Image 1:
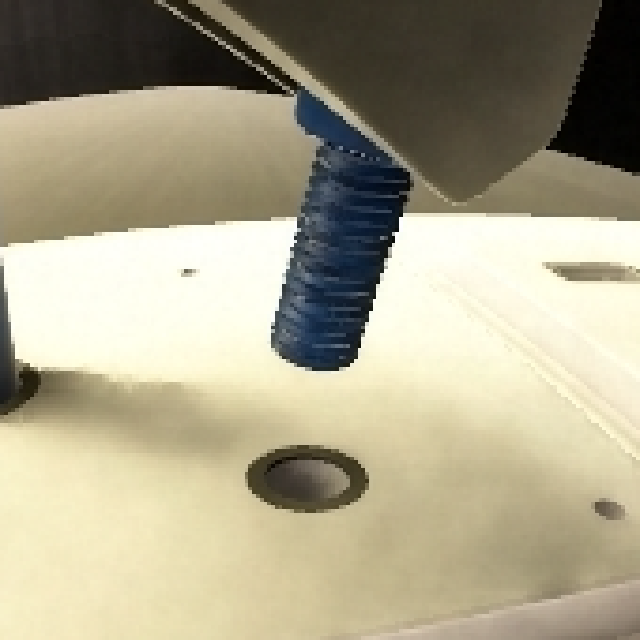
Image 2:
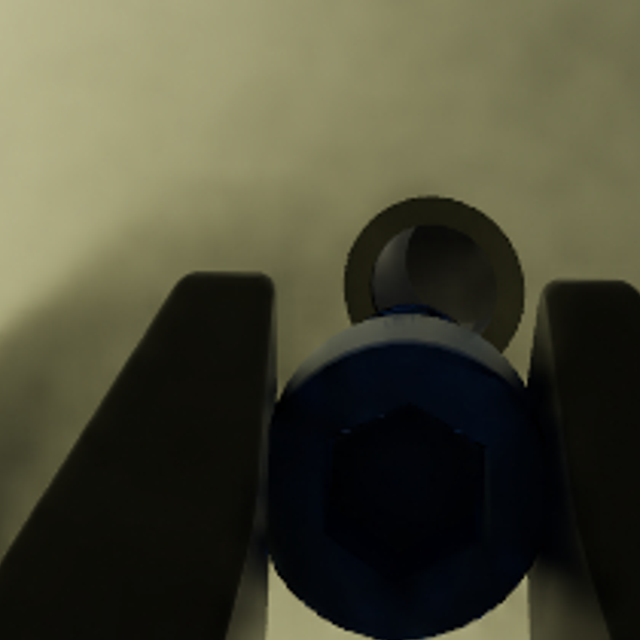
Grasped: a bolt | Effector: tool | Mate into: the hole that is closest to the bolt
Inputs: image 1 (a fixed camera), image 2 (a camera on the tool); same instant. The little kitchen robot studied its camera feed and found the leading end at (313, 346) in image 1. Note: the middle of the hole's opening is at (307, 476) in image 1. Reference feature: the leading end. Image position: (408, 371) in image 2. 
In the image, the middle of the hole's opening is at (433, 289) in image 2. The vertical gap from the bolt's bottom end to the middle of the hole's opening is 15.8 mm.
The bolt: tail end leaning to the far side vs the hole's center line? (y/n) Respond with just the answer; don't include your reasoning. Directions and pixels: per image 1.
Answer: No
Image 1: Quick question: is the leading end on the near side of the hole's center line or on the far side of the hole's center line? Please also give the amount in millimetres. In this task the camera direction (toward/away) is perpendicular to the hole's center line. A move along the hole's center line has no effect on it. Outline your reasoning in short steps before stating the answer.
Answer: Image 1: leading end at (313, 346), hole at (307, 476)
Image 2: leading end at (408, 371), hole at (433, 289)
Let g be the gap along the axis, d the offset away from image 1's camera, and s the offset to the right in image 1
s ≈ 0.1 mm
In image 1 it looks 11.8 mm out along the axis: 0.84 g + 0.54 d = 11.8
In image 2 it looks 2.7 mm across the axis (down is positive): -0.98 d - 0.19 s = 2.7
Solving: g = 15.8 mm, d = -2.8 mm
So: Near side, 2.8 mm
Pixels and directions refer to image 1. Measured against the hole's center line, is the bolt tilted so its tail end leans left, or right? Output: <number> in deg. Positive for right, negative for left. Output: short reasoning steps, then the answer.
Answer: Leading end at (313, 346)
10 mm back along its center line: (340, 249)
If it were straight, that would be at (317, 240)
The difference has a component of 24.0 px right
At about 12.0 px/mm, that's 24.0 / 12.0 = 2.0 mm
Its tail end leans asin(2.0 / 10) = 12° that way, so its leading end points left
So: 12
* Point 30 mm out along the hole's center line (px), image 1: (317, 185)
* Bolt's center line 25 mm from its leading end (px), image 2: (404, 473)
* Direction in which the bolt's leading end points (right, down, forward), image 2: [-0.05, 0.04, 1.00]
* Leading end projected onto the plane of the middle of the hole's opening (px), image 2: (465, 314)
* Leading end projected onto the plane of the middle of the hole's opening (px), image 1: (307, 491)
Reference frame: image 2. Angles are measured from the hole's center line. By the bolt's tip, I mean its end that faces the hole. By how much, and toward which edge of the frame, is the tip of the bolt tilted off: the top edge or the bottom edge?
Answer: 4° toward the bottom edge
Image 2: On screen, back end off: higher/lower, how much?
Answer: Higher, 4°
